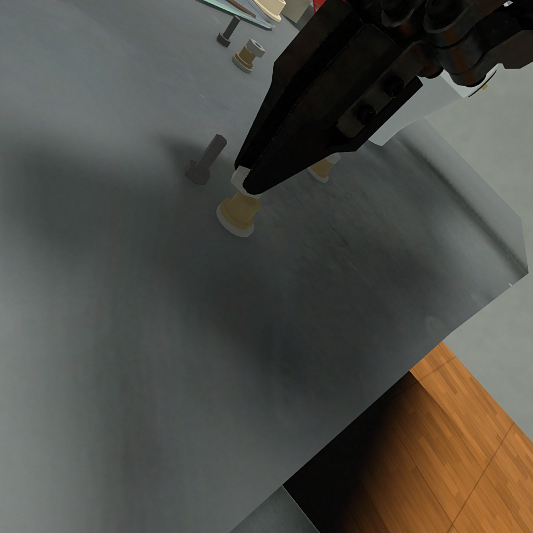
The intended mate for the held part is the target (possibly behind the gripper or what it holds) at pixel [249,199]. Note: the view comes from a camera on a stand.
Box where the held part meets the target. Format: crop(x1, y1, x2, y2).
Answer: crop(180, 140, 280, 240)
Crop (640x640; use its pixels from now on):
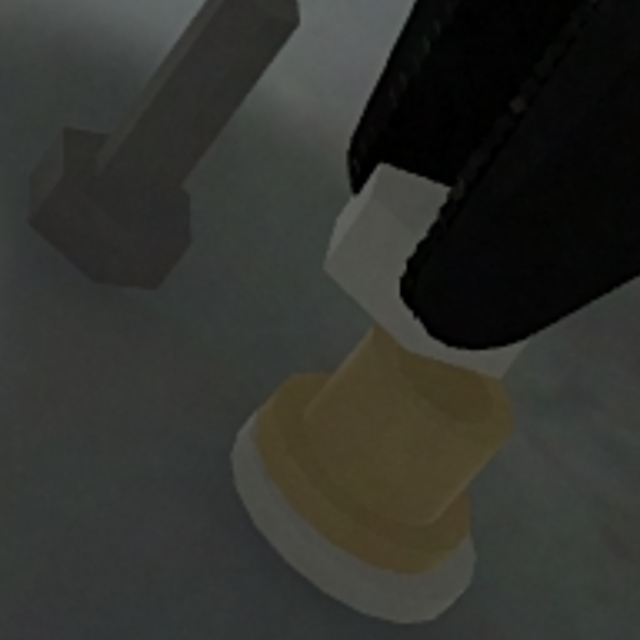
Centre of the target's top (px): (444, 378)
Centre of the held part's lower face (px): (417, 299)
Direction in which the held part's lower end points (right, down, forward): [-0.55, 0.67, 0.50]
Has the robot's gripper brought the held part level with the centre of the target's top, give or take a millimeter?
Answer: No
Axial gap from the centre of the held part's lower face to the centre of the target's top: 4.4 mm
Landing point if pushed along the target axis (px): (372, 353)
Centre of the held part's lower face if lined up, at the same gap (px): (490, 325)
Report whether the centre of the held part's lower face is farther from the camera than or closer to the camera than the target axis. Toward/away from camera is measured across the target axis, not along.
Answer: Closer
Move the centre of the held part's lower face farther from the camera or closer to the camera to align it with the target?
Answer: Farther
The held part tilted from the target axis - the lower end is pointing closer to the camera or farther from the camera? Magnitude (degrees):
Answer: 3 degrees closer
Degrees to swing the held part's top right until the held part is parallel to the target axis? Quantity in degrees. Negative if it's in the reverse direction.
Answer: +5
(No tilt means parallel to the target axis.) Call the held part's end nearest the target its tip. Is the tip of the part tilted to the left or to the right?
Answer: The tip is tilted to the right.
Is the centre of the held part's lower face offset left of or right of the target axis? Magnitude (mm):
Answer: 4.0 mm left
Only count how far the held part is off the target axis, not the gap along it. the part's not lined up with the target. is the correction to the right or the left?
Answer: to the right
